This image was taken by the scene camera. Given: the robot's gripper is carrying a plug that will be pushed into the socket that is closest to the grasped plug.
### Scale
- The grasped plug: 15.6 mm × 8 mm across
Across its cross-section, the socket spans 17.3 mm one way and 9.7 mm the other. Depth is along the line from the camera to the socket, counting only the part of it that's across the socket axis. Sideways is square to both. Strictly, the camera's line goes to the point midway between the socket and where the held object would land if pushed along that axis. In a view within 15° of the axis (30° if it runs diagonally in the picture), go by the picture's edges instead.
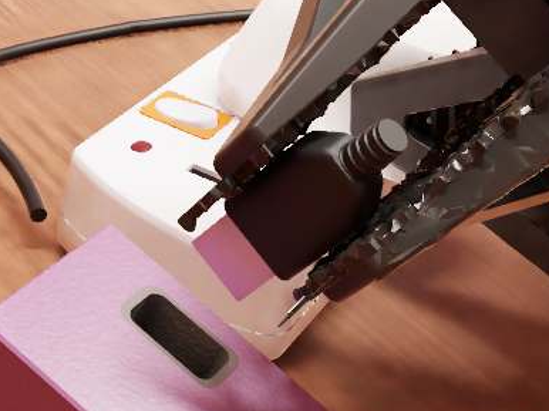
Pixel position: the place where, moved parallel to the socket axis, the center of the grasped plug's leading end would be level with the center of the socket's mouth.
(173, 338)
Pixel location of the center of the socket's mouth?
(179, 335)
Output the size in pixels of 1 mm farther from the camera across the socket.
4.0
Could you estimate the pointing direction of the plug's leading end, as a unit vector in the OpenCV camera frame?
[-0.54, 0.46, 0.71]
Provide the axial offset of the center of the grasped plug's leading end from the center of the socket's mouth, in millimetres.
18.2 mm
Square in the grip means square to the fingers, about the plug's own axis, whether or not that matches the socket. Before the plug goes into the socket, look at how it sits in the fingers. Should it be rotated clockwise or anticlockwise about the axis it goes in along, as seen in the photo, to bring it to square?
It should be rotated anticlockwise.
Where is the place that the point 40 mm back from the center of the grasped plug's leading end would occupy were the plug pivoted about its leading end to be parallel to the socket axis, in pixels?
(344, 83)
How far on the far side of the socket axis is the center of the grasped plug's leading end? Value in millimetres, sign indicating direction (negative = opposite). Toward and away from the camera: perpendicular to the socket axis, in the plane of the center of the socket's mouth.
-1.4
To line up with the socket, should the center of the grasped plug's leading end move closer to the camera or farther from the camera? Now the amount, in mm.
farther, 1.4 mm
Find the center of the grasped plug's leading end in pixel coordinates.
(222, 266)
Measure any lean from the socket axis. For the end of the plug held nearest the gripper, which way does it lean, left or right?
right
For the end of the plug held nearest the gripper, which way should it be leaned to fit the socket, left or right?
left
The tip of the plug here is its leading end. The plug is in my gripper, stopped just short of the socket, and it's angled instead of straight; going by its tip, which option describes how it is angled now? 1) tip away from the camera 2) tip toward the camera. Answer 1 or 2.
1
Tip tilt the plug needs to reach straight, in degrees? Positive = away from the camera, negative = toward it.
-9°
